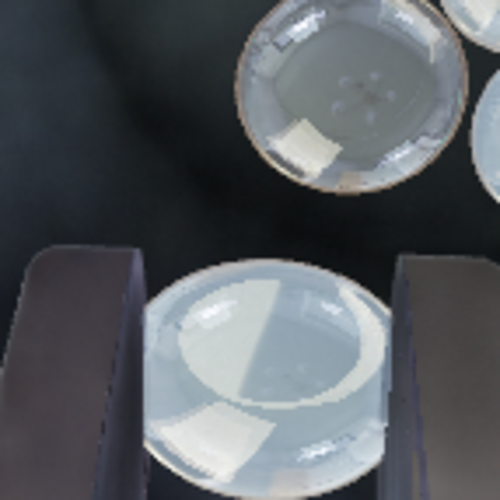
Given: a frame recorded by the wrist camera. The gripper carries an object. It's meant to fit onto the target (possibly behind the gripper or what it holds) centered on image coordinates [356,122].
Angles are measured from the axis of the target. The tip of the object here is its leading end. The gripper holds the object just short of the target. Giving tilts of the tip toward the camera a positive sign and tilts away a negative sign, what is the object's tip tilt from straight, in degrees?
+8°

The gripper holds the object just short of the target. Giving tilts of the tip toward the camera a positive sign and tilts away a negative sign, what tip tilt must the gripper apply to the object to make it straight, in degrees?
-8°

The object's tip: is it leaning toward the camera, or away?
toward

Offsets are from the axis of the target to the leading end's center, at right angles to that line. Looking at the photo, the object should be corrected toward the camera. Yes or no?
Yes

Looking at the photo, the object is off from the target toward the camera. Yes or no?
No

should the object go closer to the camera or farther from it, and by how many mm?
closer to the camera, 2.2 mm

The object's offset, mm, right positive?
-7.7 mm

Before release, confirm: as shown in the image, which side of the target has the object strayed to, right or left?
Left

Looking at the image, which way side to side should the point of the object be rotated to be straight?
Left

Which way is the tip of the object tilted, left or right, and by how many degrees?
Right, 4 degrees

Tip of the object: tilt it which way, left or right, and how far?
4° to the left
